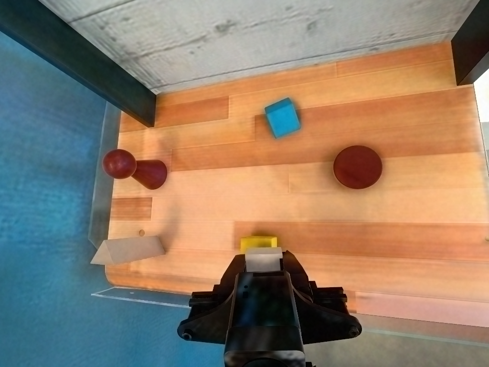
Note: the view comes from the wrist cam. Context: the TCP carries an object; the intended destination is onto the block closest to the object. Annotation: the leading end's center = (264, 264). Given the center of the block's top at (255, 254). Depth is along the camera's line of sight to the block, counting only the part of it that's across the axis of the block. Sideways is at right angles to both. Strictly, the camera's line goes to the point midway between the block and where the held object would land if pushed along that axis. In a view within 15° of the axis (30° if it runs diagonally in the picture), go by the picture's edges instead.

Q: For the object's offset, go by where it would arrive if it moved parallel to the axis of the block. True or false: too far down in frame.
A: True
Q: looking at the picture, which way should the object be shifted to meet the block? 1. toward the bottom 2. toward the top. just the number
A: 2
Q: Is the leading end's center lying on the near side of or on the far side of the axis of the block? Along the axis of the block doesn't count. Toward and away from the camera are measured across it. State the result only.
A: Near side
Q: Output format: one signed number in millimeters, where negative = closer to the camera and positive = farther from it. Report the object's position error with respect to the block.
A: -6.0
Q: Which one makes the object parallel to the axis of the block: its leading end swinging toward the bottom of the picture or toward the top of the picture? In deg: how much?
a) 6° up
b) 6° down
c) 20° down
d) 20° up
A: c
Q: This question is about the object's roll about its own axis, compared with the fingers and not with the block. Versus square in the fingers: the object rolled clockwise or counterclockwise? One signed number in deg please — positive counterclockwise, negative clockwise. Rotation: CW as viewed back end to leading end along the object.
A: -2
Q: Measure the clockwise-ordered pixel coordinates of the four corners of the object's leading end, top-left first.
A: (246, 247), (280, 246), (282, 280), (247, 280)
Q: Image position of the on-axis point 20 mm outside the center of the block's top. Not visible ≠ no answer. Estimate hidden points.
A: (249, 257)
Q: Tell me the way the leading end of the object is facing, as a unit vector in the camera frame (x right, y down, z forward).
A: [0.07, -0.10, 0.99]
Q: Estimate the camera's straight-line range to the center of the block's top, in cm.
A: 22.1 cm
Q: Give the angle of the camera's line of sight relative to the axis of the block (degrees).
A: 16
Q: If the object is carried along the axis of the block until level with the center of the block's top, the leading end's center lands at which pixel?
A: (267, 261)
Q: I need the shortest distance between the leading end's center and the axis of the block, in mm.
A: 12.0
